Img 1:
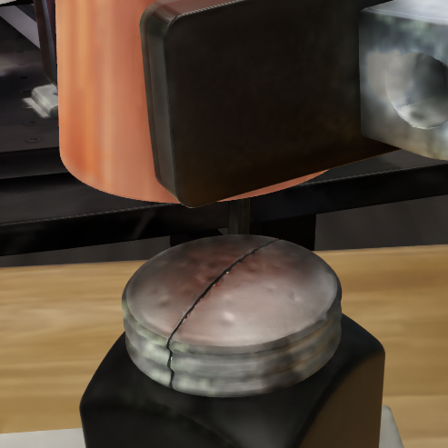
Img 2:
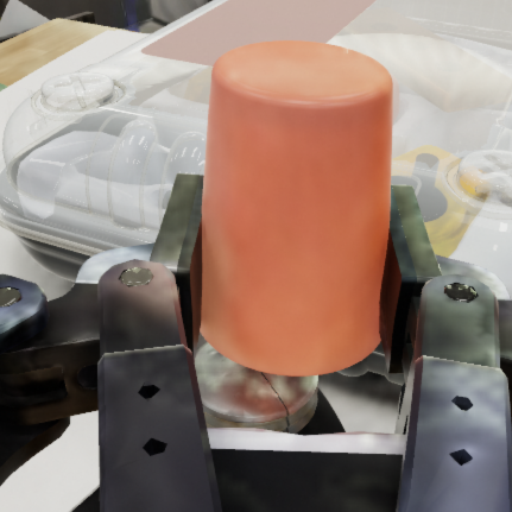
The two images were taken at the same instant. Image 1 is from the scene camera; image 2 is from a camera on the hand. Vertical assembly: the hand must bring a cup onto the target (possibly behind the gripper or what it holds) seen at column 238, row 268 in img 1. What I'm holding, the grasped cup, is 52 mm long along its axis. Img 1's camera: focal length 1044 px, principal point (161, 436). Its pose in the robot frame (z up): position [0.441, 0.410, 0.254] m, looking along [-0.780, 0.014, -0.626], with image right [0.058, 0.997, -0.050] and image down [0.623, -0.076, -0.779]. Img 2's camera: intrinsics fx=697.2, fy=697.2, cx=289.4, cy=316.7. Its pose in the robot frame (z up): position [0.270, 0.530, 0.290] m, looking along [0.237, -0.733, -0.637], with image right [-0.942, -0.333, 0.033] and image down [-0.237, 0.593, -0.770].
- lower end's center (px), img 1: (208, 139)
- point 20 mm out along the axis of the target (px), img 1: (237, 130)
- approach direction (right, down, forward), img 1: [0.05, 0.78, 0.63]
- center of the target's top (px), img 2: (250, 366)
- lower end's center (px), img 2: (290, 312)
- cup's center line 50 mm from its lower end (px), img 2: (301, 79)
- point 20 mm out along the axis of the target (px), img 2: (250, 297)
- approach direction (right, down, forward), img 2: [-0.03, 0.77, 0.64]
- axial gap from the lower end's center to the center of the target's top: 16 mm
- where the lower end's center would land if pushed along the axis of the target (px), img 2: (288, 366)
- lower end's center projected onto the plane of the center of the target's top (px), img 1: (211, 243)

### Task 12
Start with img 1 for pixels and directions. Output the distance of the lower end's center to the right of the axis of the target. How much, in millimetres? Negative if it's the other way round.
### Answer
-4

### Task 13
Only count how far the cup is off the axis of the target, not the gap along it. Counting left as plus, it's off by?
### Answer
4 mm

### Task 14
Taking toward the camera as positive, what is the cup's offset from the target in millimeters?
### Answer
-8 mm

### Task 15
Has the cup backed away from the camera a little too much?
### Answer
Yes

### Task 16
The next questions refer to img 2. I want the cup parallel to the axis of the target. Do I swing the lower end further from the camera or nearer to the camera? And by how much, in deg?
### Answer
further, 1°
